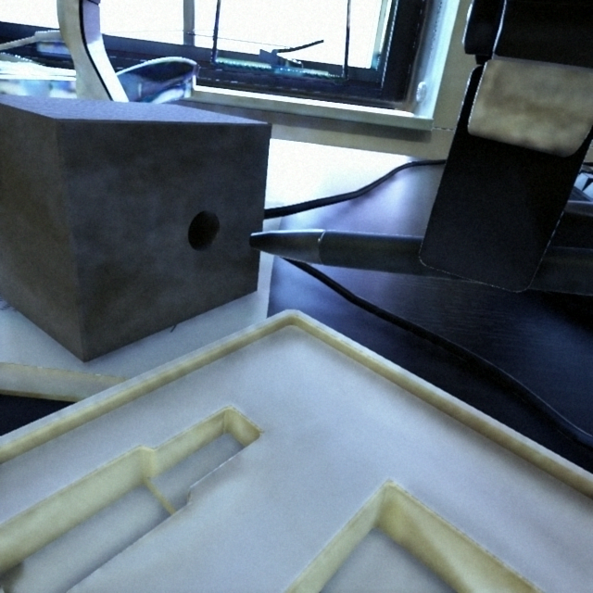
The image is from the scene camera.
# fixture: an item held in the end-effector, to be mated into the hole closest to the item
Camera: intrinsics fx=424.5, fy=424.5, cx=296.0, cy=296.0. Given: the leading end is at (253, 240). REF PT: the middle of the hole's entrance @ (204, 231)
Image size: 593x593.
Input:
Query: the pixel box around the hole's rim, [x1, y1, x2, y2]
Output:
[187, 210, 219, 251]

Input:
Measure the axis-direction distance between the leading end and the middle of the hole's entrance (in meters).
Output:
0.019

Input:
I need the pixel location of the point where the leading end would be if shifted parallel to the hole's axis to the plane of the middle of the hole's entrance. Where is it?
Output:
(205, 222)

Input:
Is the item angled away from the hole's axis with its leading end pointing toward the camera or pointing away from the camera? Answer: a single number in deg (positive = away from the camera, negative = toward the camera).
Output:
-6

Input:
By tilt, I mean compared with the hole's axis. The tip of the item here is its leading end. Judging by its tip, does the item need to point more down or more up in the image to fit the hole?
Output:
up

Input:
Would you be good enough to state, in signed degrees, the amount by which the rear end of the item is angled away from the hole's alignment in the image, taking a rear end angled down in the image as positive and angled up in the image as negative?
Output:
-14°
